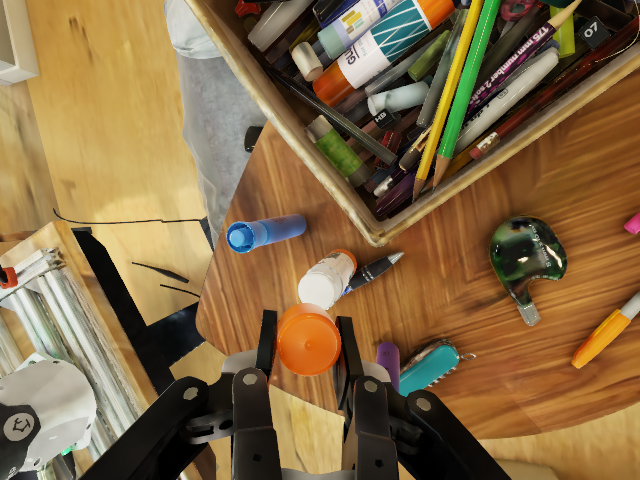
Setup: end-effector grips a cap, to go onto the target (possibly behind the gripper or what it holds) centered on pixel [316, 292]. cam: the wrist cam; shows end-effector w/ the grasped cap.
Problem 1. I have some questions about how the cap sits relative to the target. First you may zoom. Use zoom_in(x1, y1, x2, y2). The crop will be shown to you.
zoom_in(240, 240, 370, 370)
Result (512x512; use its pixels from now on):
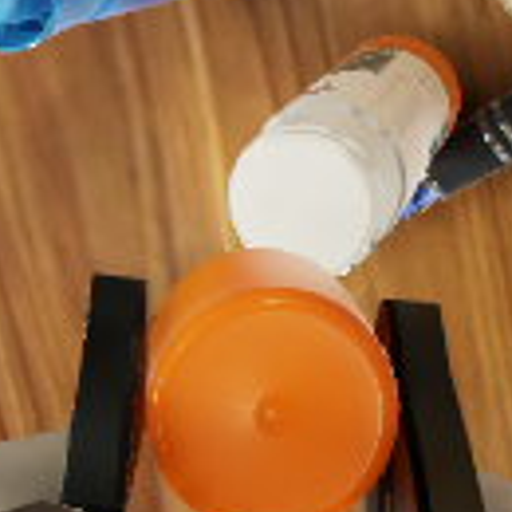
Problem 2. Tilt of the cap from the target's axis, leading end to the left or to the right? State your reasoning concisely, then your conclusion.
Leading end at (258, 355)
20 mm back along its center line: (275, 402)
If it were straight, that would be at (215, 421)
The difference has a component of 58.3 px to the right
At about 8.78 px/mm, that's 58.3 / 8.78 = 6.6 mm
Its back end leans asin(6.6 / 20) = 19° that way, so its leading end points to the left
Answer: left
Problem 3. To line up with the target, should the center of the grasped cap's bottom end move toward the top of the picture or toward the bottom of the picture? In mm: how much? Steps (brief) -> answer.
Leading end at (258, 355), target at (300, 207)
Gap along the axis ≈ 37.4 mm
Pushed straight on, it lands at (317, 265)
Its miss has a component of 56.0 px toward the bottom of the picture
Scale that way ≈ 6.39 px/mm
Offset = 56.0 / 6.39 = 8.8 mm
Answer: 8.8 mm up
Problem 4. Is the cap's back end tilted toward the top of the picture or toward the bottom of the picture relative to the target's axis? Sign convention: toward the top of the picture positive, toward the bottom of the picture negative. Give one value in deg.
+7
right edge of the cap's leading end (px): (367, 354)
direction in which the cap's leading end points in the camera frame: [-0.14, 0.00, 0.99]
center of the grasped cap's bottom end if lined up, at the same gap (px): (237, 286)
